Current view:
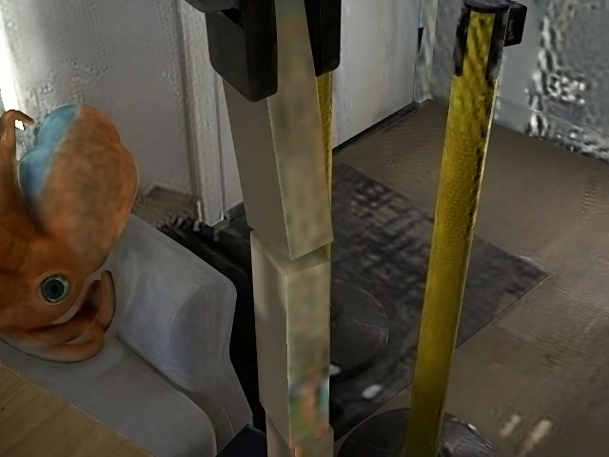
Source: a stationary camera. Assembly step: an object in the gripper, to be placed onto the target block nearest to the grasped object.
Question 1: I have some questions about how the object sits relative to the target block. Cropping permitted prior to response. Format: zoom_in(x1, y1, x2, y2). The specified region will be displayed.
zoom_in(140, 60, 400, 320)
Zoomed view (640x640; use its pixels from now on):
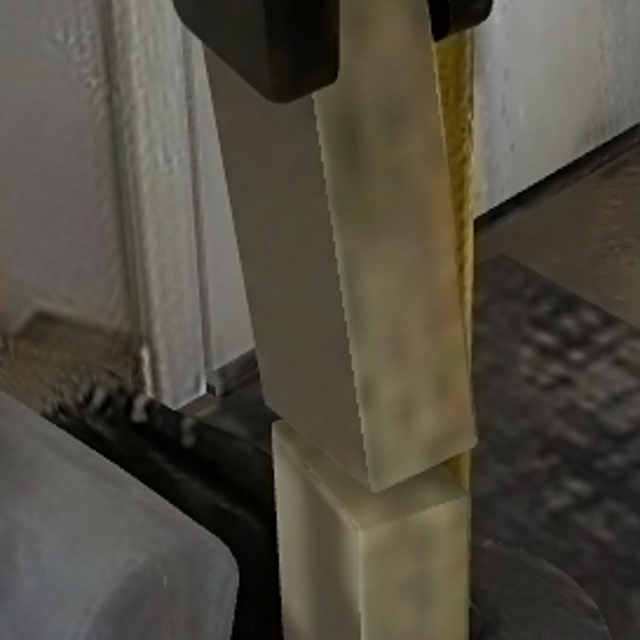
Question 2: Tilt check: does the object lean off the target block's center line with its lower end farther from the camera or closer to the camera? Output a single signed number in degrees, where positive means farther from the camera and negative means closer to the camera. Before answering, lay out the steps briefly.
If it were straight, the object would be seen about 54° from end-on
It's seen about 56° from end-on
Its top leans 56 - 54 = 2° farther from the camera, so its lower end points closer to the camera
So: -2
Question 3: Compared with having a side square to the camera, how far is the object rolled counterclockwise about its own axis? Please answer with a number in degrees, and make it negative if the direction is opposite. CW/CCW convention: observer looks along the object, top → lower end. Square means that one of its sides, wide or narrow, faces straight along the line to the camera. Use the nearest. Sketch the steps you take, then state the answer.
Across its lower end, its midline runs from (316, 449) to (421, 401)
Square to the camera, that would run from (307, 433) to (431, 417)
So it's rolled about 29° counterclockwise
So: 29
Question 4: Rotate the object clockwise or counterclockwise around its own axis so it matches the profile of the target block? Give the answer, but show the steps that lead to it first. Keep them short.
Across its lower end, its midline runs from (316, 449) to (421, 401)
Matched to the target block, that would run from (313, 446) to (424, 404)
So it's rolled about 6° counterclockwise
So: clockwise
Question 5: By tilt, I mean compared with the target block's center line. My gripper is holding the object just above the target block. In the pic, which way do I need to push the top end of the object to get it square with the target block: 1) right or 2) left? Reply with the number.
1
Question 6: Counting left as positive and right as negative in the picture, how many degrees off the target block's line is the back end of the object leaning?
5°
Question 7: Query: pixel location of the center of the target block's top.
(368, 456)
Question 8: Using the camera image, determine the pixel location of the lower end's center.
(369, 425)
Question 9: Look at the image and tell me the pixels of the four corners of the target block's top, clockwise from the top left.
(268, 420), (376, 386), (474, 493), (359, 532)
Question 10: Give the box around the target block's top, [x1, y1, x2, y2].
[268, 386, 474, 532]
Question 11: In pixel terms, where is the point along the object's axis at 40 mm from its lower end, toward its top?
(329, 125)
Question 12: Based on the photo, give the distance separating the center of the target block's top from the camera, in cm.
25.1 cm
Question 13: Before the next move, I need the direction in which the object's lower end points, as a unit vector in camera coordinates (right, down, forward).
[0.10, 0.82, 0.56]
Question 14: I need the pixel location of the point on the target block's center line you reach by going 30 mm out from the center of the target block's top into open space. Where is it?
(364, 244)
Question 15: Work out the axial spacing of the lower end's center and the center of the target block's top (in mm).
4.6 mm
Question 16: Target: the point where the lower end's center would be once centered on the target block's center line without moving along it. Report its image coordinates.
(368, 425)
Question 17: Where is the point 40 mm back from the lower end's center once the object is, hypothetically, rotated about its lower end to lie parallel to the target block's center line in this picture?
(363, 128)
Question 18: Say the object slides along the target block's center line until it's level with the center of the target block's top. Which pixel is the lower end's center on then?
(370, 455)
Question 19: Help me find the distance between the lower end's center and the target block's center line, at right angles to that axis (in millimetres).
0.2 mm
